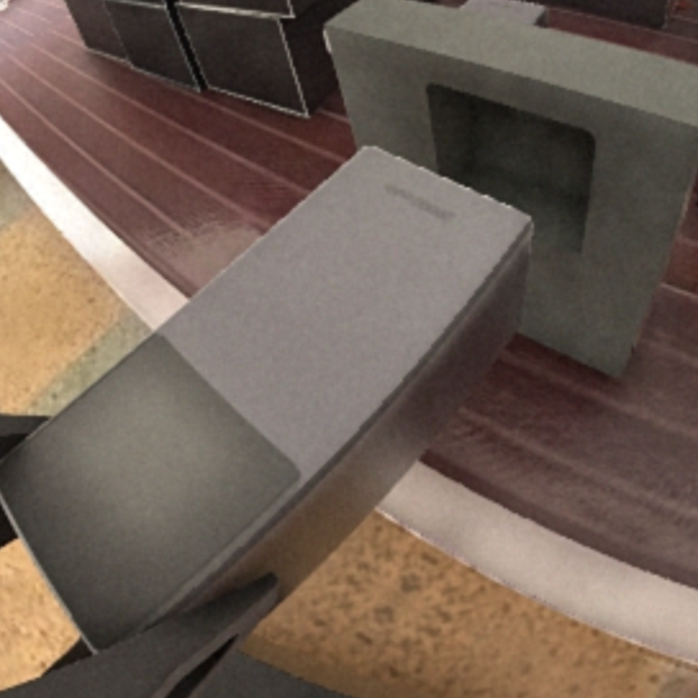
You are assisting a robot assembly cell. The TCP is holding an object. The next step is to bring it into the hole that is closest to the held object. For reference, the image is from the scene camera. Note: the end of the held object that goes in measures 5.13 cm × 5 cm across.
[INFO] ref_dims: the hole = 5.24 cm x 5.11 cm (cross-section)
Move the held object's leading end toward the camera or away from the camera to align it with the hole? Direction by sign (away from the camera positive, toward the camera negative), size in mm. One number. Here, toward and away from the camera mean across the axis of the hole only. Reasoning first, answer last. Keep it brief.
Leading end at (450, 236), hole at (507, 173)
Gap along the axis ≈ 25.2 mm
Pushed straight in, it lands at (496, 179)
Its miss has a component of 11.0 px away from the camera
Scale that way ≈ 2.03 px/mm
Offset = 11.0 / 2.03 = 5.4 mm
So: -5.4
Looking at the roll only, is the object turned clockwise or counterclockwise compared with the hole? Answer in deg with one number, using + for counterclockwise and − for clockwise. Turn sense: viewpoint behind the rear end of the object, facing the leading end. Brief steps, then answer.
Across its leading end, its midline runs from (381, 201) to (529, 274)
Matched to the hole, that would run from (381, 203) to (529, 273)
So it's rolled about 2° clockwise
So: -2
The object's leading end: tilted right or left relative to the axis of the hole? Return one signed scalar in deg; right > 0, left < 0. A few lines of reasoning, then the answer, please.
Leading end at (450, 236)
50 mm back along its center line: (328, 369)
If it were straight, that would be at (331, 372)
The difference has a component of 4.2 px left
At about 4.14 px/mm, that's 4.2 / 4.14 = 1.0 mm
Its rear end leans asin(1.0 / 50) = 1° that way, so its leading end points right
So: 1
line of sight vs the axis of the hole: 52°
